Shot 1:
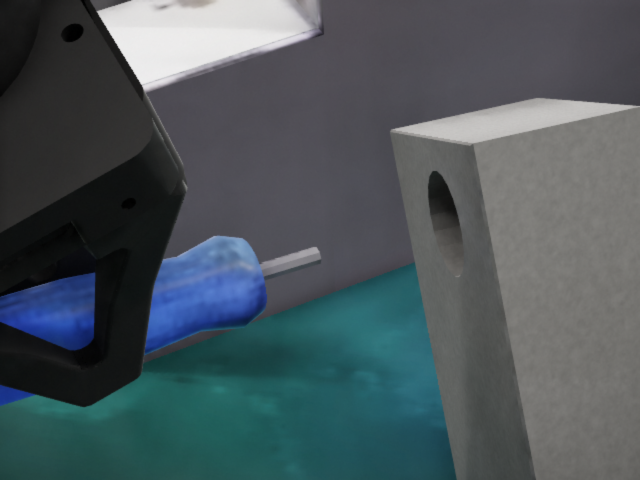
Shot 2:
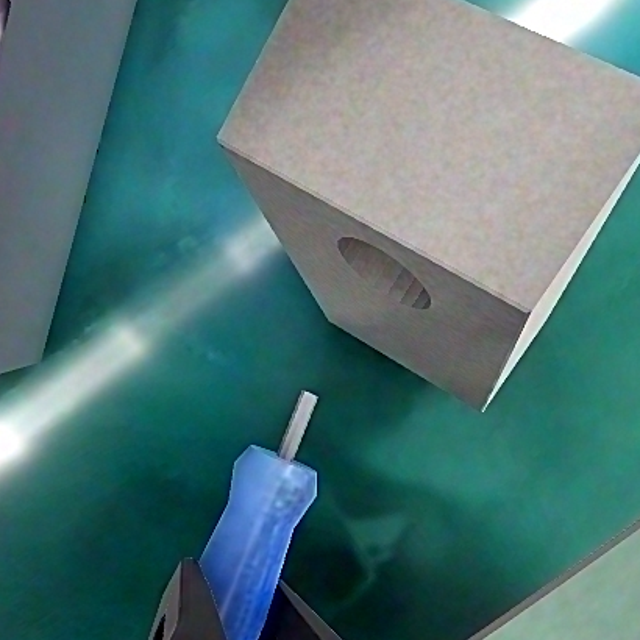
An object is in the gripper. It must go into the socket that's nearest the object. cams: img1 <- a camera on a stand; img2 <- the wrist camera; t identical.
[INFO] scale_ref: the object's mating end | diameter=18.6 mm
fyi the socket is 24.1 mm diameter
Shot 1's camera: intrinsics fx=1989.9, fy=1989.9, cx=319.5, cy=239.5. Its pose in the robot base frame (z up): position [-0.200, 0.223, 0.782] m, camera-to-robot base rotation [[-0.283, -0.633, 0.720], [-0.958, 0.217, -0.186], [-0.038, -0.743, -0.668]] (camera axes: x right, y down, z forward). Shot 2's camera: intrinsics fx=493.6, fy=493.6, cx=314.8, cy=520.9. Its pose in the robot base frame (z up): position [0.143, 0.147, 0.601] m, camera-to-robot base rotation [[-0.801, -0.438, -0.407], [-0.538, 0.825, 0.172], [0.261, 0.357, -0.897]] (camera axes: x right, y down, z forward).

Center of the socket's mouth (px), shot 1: (445, 223)
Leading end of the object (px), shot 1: (317, 255)
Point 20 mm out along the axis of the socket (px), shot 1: (359, 243)
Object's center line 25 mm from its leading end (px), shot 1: (212, 287)
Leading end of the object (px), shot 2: (310, 393)
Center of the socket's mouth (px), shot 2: (384, 275)
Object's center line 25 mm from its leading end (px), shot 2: (270, 494)
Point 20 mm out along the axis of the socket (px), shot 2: (333, 356)
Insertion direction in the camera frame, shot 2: [0.54, -0.83, -0.17]
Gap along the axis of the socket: 30 mm
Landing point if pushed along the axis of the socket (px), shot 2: (383, 275)
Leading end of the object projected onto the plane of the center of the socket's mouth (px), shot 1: (445, 225)

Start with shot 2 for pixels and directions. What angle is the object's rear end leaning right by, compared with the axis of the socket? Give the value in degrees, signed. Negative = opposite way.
10.0

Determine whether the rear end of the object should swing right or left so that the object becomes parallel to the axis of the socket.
Left

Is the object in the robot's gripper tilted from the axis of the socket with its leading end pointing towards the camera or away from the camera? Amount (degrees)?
0.9° away

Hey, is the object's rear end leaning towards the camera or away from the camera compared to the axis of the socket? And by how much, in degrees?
0.9° towards

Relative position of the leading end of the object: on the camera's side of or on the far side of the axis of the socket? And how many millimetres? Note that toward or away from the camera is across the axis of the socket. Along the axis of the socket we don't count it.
1 mm to the far side

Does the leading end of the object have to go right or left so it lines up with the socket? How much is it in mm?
0 mm

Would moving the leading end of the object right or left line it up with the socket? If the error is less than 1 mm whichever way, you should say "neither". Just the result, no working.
neither
